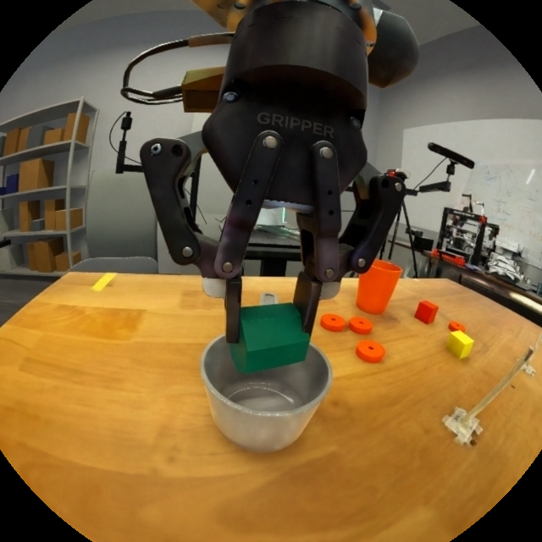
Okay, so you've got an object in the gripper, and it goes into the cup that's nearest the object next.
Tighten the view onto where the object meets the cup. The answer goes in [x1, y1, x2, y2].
[160, 260, 390, 490]
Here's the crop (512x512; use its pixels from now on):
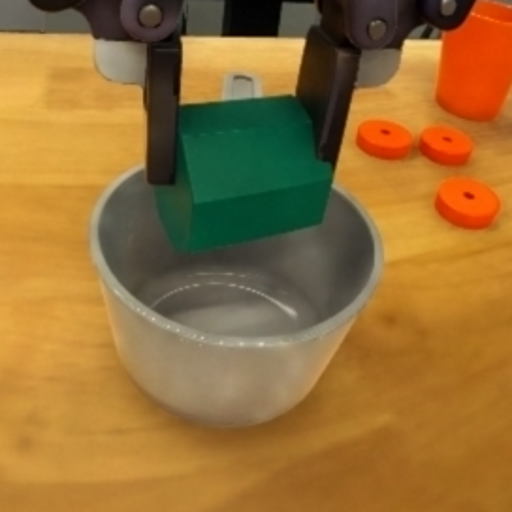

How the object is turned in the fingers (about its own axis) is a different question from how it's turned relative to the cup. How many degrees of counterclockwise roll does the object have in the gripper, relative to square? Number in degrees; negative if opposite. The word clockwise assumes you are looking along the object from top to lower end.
13
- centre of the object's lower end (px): (227, 223)
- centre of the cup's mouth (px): (238, 226)
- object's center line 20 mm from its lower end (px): (235, 168)
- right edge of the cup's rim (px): (373, 240)
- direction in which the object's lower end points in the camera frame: [-0.12, 0.95, 0.31]
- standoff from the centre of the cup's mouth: 1.2 mm
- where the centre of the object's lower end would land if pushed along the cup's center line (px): (227, 226)
